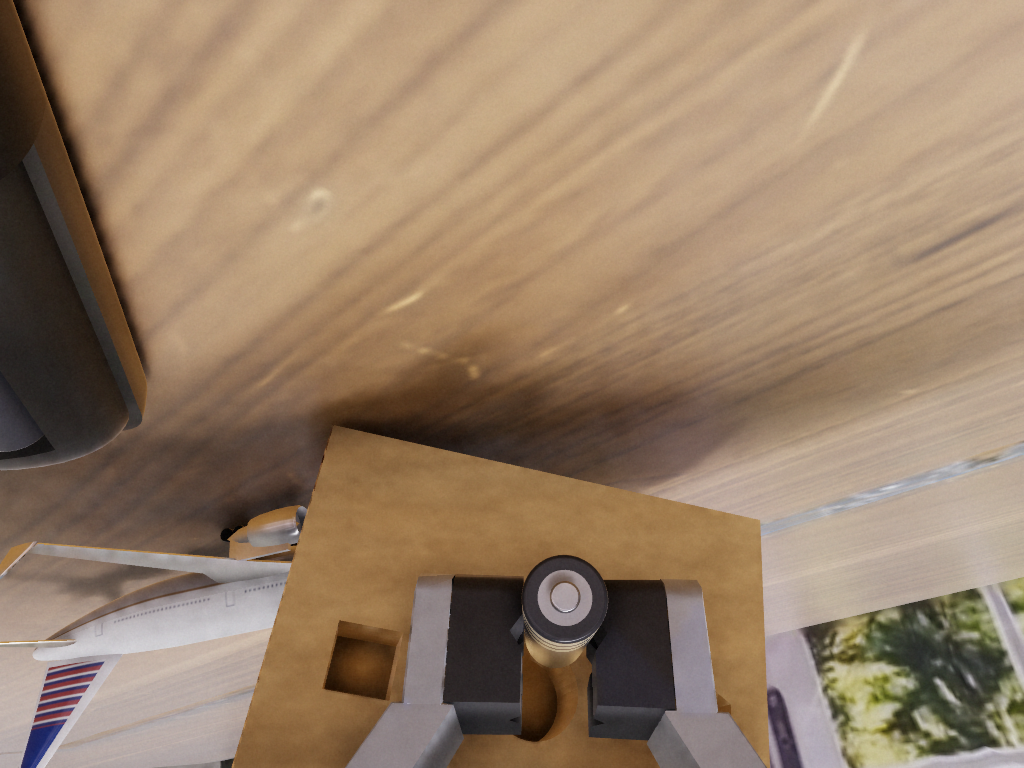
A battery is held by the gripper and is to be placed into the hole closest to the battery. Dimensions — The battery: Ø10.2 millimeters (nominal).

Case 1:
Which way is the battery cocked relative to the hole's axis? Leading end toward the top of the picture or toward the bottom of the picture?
Up
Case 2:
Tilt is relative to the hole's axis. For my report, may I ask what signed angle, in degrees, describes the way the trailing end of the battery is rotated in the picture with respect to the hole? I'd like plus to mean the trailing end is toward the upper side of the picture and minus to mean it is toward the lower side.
-5°
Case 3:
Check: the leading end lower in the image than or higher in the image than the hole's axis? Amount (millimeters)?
7 mm higher
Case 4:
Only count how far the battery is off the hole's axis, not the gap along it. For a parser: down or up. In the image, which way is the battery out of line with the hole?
up
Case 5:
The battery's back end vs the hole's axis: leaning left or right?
Left
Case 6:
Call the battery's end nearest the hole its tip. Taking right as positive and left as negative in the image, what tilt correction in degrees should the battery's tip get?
-14°
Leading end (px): (555, 636)
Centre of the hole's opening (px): (534, 691)
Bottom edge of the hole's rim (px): (535, 741)
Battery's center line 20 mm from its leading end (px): (558, 622)
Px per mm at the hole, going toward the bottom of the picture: 6.1
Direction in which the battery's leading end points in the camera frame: [0.03, 0.41, 0.91]
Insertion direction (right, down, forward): [-0.22, 0.48, 0.85]
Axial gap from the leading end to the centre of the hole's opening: 10 mm
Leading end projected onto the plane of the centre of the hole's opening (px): (540, 647)
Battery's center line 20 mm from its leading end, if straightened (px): (591, 609)
